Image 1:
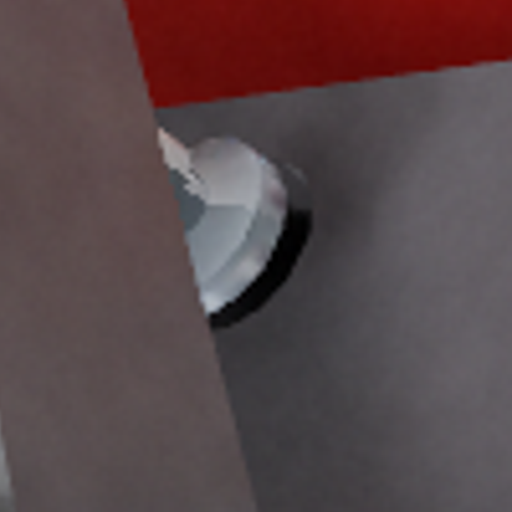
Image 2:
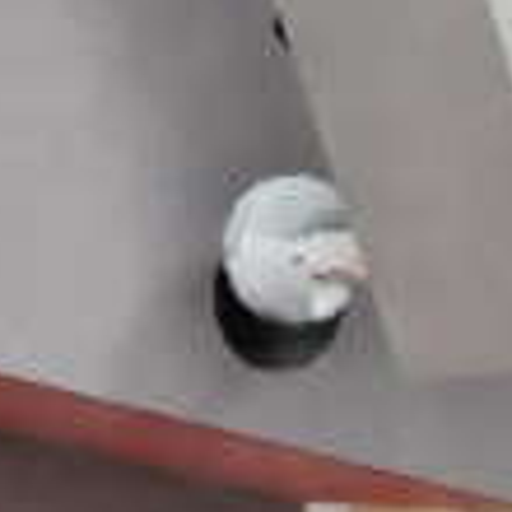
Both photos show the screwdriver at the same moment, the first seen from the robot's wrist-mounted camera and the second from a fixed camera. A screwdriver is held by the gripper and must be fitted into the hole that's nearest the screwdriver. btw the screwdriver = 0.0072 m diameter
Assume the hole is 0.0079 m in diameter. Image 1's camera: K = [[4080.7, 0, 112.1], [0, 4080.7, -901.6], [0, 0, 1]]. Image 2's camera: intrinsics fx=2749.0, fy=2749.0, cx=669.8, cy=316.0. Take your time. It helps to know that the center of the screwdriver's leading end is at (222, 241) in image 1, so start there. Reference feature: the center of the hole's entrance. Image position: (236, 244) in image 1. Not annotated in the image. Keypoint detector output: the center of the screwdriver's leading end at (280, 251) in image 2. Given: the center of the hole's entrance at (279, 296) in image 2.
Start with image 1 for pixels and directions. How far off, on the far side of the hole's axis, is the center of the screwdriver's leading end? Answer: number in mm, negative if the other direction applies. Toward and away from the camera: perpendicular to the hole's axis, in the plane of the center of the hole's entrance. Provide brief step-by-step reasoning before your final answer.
Image 1: leading end at (222, 241), hole at (236, 244)
Image 2: leading end at (280, 251), hole at (279, 296)
Let g be the gap along the axis, d the offset away from image 1's camera, and s the offset downward in image 1
s ≈ 0.3 mm
In image 1 it looks 0.5 mm out along the axis: 0.79 g + 0.62 d = 0.5
In image 2 it looks -2.2 mm across the axis (down is positive): 0.75 d - 0.66 s = -2.2
Solving: g = 2.7 mm, d = -2.7 mm
Final answer: -2.7
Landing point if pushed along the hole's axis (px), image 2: (250, 253)
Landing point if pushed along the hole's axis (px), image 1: (264, 277)
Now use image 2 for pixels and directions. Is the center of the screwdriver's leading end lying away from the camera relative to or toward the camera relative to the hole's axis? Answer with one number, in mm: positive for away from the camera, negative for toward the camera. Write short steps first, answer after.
Image 2: leading end at (280, 251), hole at (279, 296)
Image 1: leading end at (222, 241), hole at (236, 244)
Let g be the gap along the axis, d the offset away from image 2's camera, and s the offset downward in image 2
s ≈ -2.2 mm
In image 2 it looks 0.2 mm out along the axis: 0.55 g + 0.84 d + 0.01 s = 0.2
In image 1 it looks 0.5 mm out along the axis: 0.79 g + 0.4 d + 0.47 s = 0.5
Solving: g = 2.7 mm, d = -1.5 mm
Final answer: -1.5
